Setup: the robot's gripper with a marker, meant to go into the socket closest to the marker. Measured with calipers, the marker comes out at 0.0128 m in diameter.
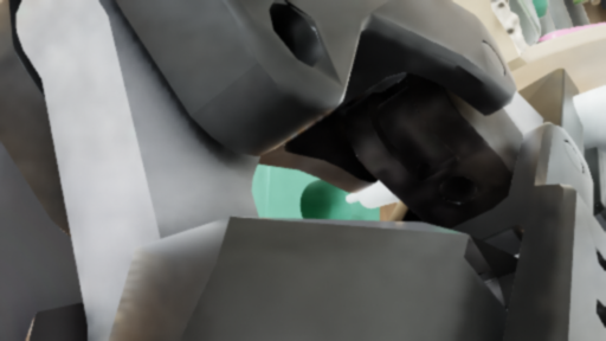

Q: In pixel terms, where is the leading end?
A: [347, 199]
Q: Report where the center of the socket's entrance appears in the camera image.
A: [326, 209]
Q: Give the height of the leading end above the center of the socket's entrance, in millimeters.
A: 5.4
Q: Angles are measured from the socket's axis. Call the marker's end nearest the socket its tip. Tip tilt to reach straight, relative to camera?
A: 3° toward the camera.
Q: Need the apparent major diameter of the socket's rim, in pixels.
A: 61
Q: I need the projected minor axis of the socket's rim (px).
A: 49
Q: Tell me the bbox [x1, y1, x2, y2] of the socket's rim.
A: [300, 179, 351, 239]
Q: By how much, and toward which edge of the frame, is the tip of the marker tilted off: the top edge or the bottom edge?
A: 4° toward the top edge
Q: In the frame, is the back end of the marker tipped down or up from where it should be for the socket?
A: down
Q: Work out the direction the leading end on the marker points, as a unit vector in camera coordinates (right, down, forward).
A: [-0.51, 0.21, 0.83]
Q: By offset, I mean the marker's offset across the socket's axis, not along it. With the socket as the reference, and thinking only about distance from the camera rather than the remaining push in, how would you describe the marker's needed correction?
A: Closer to the camera
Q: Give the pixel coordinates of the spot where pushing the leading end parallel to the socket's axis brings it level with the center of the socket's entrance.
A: [336, 204]
